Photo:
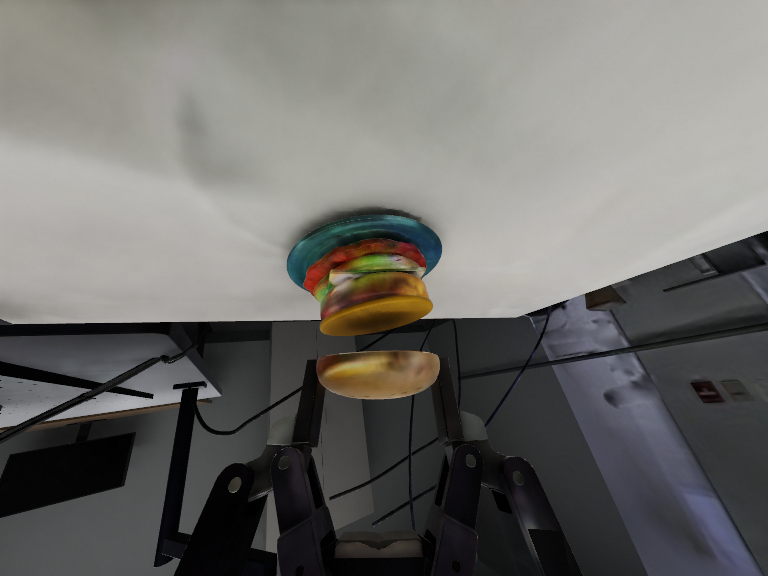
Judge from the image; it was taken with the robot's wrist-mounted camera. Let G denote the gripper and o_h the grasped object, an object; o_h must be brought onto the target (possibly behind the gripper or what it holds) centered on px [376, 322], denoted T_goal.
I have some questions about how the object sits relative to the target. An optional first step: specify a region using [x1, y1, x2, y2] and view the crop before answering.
[260, 220, 490, 450]
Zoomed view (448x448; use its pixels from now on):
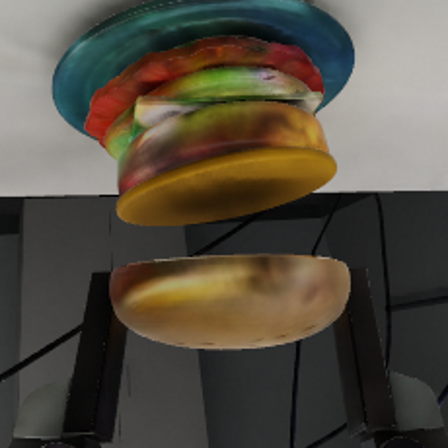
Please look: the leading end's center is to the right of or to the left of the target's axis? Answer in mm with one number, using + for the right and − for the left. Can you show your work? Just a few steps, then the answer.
Leading end at (231, 266), target at (226, 199)
Gap along the axis ≈ 20.6 mm
Pushed straight on, it lands at (221, 199)
Its miss has a component of 4.9 px to the left
Scale that way ≈ 3.19 px/mm
Offset = 4.9 / 3.19 = 1.5 mm
So: -1.5
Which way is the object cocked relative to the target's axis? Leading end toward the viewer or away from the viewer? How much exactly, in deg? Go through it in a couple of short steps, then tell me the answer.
If it were straight, the object would be seen about 83° from end-on
It's seen about 85° from end-on
Its tail end leans 85 - 83 = 2° away from the viewer, so its leading end points toward the viewer
So: Toward, 2°
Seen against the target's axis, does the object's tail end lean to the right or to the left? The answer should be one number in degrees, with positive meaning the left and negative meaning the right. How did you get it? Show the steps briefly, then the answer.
Leading end at (231, 266)
20 mm back along its center line: (232, 341)
If it were straight, that would be at (242, 340)
The difference has a component of 9.8 px to the left
At about 3.6 px/mm, that's 9.8 / 3.6 = 2.7 mm
Its tail end leans asin(2.7 / 20) = 8° that way, so its leading end points to the right
So: 8
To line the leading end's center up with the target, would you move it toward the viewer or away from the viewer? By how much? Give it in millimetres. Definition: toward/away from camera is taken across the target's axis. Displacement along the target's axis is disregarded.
Unclear from this view: probably between 6.0 mm toward and 4.0 mm away. I'd look again from closer, or from another side.
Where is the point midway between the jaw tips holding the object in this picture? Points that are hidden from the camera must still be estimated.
(230, 264)
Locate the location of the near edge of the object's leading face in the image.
(227, 253)
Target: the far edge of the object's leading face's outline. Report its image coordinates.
(233, 274)
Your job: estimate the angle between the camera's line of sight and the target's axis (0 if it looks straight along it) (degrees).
75°
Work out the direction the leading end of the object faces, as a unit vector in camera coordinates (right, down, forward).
[-0.03, -0.93, 0.37]
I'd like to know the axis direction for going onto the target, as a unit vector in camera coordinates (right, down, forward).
[-0.16, -0.91, 0.39]
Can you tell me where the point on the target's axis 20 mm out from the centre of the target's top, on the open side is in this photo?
(236, 264)
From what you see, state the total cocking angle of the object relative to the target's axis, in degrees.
8°
